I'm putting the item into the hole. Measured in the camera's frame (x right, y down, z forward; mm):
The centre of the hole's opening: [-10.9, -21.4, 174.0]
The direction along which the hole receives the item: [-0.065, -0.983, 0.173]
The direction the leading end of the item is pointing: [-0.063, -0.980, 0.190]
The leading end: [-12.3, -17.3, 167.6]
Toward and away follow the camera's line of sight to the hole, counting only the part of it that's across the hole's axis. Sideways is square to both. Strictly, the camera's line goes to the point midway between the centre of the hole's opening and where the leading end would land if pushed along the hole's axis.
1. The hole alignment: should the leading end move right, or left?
right
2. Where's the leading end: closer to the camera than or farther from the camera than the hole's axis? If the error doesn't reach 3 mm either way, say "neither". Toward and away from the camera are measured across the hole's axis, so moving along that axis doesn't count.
closer
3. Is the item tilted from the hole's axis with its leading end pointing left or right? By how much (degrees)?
0°
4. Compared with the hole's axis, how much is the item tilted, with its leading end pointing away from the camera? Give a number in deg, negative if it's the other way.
1
